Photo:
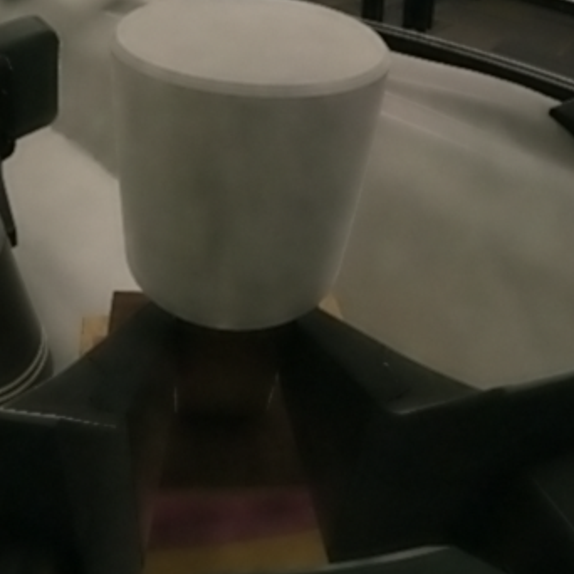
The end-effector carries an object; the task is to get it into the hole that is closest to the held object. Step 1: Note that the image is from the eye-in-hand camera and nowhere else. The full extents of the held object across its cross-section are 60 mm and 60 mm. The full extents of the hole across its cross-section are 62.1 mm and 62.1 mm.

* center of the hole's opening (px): [216, 422]
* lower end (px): [218, 392]
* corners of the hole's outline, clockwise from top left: [112, 350], [297, 329], [347, 498], [111, 529]
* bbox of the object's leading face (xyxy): [92, 305, 348, 494]
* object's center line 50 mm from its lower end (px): [232, 262]
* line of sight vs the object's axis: 30°
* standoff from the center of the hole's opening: 18.3 mm
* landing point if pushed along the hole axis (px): [220, 424]
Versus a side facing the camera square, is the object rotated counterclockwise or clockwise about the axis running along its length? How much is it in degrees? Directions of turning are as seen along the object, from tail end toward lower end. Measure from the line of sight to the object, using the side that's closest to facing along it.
counterclockwise, 8°
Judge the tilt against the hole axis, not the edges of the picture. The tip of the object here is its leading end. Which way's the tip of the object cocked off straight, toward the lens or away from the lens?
Away
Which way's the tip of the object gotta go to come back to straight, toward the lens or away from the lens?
Toward
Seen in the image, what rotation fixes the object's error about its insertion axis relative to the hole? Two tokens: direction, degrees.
anticlockwise 5
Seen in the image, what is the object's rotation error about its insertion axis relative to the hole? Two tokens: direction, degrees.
clockwise 5
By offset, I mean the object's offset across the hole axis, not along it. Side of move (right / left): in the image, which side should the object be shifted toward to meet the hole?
Left
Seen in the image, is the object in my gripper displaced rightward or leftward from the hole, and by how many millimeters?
Rightward, 0.9 mm
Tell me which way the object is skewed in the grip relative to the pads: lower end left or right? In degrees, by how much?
0°
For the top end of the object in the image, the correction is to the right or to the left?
left
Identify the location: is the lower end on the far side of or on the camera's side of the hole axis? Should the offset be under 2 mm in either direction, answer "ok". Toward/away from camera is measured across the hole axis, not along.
ok
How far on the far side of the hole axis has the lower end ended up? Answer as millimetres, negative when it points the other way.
-0.7
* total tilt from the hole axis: 5°
